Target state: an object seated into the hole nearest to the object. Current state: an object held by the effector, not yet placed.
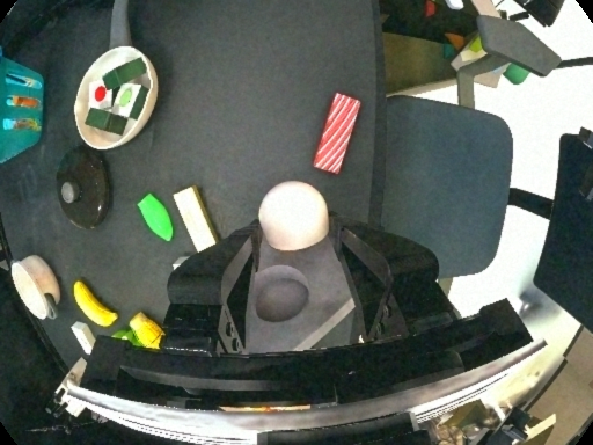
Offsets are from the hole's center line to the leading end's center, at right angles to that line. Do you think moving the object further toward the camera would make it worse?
No

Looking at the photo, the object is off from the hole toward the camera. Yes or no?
No

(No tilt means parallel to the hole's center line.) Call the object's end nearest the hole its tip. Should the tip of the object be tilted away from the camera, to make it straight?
Yes

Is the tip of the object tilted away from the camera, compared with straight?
No

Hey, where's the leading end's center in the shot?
(298, 234)

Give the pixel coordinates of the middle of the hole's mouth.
(277, 292)

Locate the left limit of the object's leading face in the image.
(268, 243)

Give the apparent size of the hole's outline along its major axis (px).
63 px

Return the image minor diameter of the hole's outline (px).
56 px

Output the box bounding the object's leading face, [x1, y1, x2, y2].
[268, 219, 329, 252]

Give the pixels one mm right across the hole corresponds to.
1.6

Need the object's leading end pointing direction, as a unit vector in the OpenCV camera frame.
[0.21, 0.88, 0.43]

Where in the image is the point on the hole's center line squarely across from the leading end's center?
(266, 270)

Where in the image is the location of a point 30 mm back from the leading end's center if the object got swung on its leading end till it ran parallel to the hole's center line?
(289, 197)

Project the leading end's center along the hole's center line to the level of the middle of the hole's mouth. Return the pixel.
(304, 260)
